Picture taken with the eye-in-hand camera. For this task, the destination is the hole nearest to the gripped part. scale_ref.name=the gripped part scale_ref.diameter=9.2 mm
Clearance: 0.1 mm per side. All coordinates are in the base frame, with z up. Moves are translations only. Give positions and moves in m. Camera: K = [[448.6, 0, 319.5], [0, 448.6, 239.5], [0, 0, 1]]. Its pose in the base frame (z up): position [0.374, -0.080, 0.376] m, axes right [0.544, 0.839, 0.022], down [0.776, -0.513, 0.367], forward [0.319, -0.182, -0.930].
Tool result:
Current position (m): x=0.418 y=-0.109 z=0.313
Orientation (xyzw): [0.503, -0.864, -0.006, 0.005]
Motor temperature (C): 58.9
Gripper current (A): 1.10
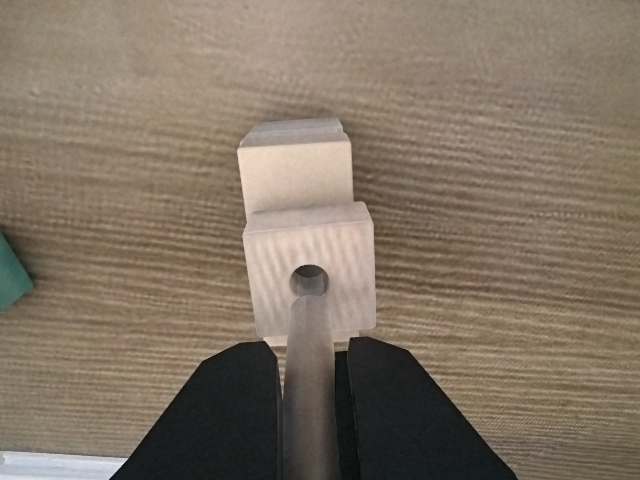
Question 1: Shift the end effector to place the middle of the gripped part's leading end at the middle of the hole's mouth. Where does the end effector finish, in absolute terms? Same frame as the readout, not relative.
x=0.416 y=-0.108 z=0.304
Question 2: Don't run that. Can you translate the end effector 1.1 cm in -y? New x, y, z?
x=0.418 y=-0.120 z=0.313
